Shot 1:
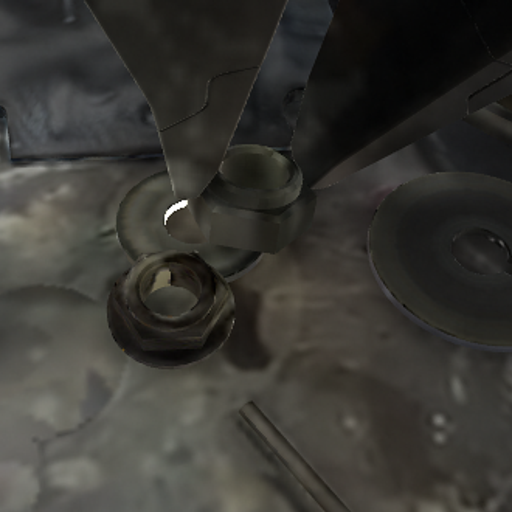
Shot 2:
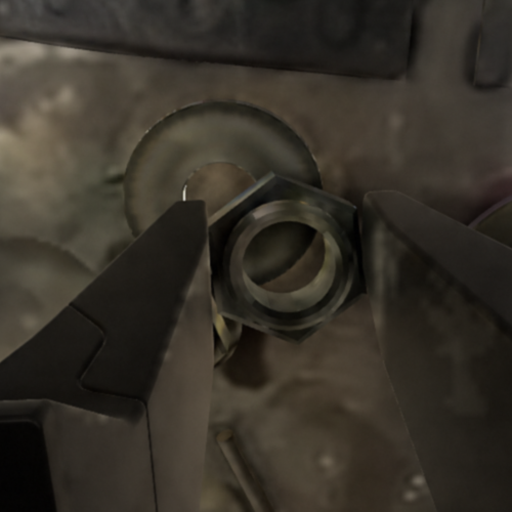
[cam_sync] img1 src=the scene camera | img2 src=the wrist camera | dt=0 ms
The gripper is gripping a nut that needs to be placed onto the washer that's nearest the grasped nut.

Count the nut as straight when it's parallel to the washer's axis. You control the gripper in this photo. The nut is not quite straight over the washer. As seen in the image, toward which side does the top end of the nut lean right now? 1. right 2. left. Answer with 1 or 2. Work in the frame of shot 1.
1
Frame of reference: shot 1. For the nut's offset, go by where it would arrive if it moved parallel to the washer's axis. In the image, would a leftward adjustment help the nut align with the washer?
Yes
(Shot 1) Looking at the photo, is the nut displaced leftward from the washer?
No
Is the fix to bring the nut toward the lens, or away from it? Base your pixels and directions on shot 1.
Away from the lens, 2.8 mm.
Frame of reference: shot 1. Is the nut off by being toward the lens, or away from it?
Toward the lens, 2.8 mm.
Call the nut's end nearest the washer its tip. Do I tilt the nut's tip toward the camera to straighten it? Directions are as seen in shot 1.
No.
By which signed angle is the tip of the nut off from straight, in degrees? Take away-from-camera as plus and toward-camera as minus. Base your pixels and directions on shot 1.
-12°
